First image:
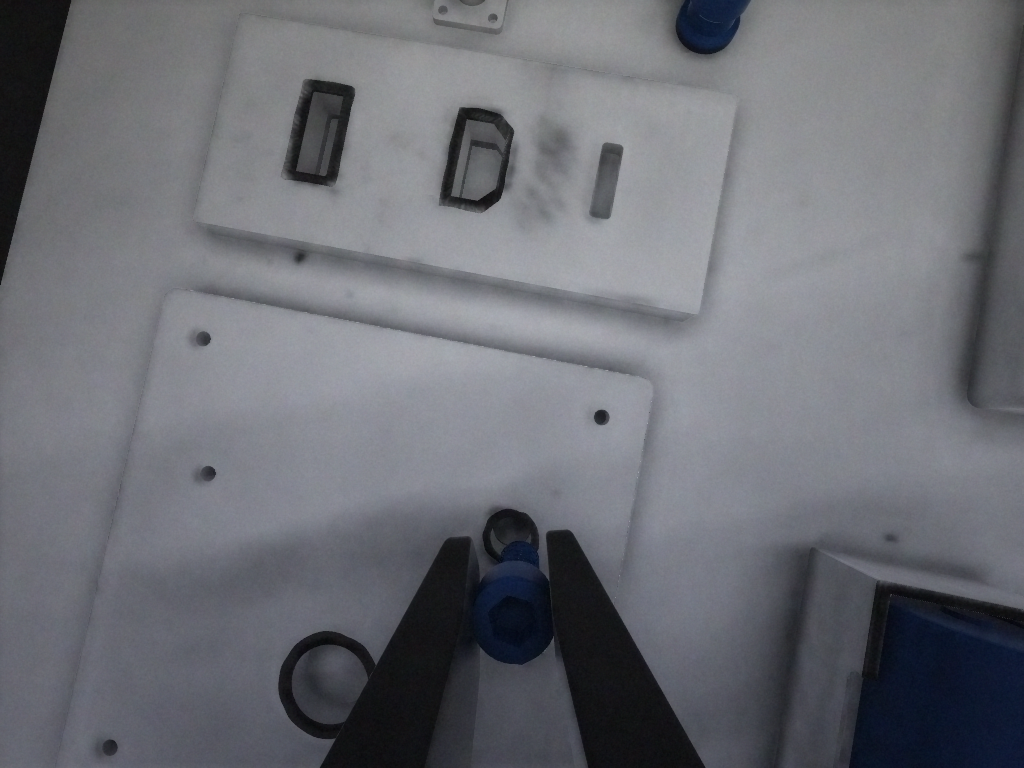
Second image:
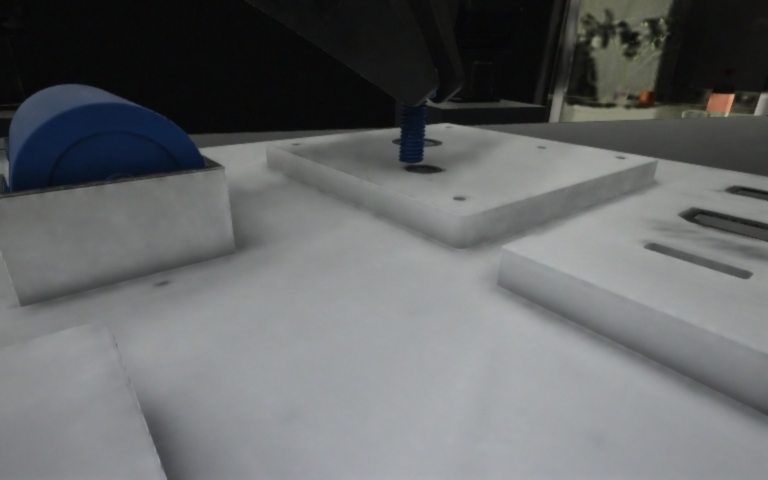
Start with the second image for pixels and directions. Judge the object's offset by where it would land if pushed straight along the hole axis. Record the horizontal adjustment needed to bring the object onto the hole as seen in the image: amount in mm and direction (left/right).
4.2 mm right

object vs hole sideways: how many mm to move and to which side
4.2 mm, right

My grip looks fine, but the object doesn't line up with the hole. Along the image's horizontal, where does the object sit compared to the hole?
To the left of it.

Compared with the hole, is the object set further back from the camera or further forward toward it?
Further back
